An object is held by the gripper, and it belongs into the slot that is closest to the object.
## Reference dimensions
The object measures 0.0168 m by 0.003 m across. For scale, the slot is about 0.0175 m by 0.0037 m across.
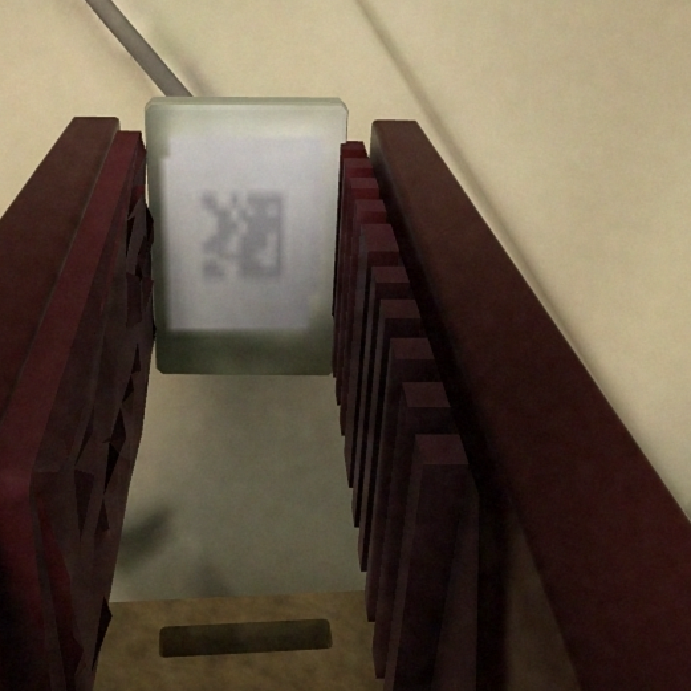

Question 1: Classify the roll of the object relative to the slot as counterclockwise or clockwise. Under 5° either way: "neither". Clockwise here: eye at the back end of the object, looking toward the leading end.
neither
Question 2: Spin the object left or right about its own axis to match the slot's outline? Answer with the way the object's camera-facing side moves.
right
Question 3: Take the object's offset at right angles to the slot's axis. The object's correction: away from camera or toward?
Toward the camera.
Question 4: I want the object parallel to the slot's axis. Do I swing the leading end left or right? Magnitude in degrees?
0°
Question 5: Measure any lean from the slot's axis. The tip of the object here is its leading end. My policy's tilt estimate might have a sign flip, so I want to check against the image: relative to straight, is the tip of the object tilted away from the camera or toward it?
The tip is tilted toward the camera.
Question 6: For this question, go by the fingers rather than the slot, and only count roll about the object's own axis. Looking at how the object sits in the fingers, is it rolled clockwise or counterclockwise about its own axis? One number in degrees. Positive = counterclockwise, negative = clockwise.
1
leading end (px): (245, 370)
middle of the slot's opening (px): (245, 637)
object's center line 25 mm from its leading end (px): (247, 109)
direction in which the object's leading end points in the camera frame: [-0.02, 0.91, 0.42]
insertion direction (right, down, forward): [-0.02, 0.87, 0.48]
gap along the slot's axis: 2.7 cm
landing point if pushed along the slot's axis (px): (245, 574)
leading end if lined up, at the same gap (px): (245, 425)
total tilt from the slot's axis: 4°
